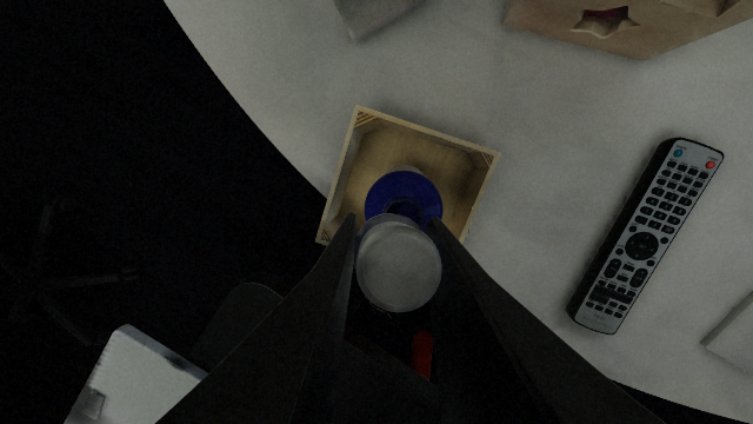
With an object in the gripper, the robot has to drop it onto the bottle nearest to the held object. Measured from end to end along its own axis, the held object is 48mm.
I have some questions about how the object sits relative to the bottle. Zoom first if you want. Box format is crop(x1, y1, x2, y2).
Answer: crop(290, 180, 500, 390)
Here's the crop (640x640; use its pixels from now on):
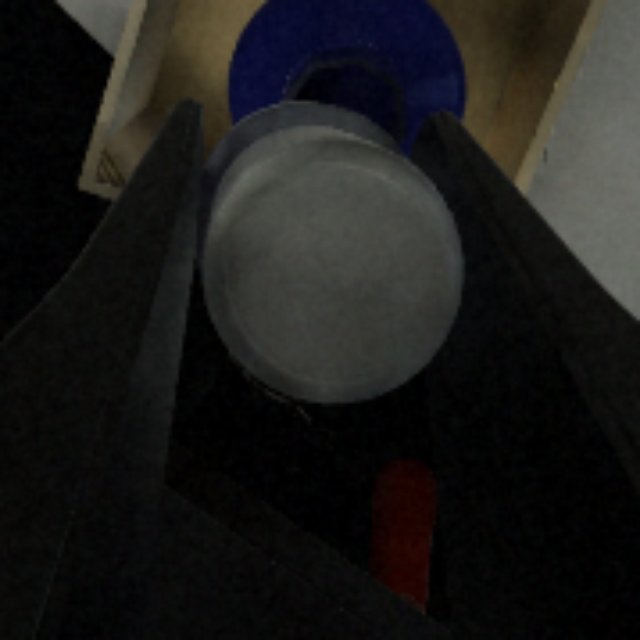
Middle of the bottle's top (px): [344, 118]
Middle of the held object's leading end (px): [299, 205]
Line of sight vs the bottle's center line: 13 deg
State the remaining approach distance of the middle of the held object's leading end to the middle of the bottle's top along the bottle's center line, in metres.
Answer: Can't tell exactly when looking along the axis: probably 0.029 to 0.045 m. A side view would settle it.
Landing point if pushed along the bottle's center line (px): [311, 140]
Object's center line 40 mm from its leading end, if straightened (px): [274, 341]
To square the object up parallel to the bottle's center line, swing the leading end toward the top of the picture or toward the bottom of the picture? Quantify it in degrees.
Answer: Up, 11 deg
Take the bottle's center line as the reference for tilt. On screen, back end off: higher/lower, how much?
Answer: Higher, 11°
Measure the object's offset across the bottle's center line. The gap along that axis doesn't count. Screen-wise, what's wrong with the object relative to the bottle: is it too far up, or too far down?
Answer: It's too far down on the screen.
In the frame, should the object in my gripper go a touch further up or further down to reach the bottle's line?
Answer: up
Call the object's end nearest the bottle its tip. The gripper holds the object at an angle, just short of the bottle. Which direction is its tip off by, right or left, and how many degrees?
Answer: Left, 7 degrees
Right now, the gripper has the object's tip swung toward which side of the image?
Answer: Left
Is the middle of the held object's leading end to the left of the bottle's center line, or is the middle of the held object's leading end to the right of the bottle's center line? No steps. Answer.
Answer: Left
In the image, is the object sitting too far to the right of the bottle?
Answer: No
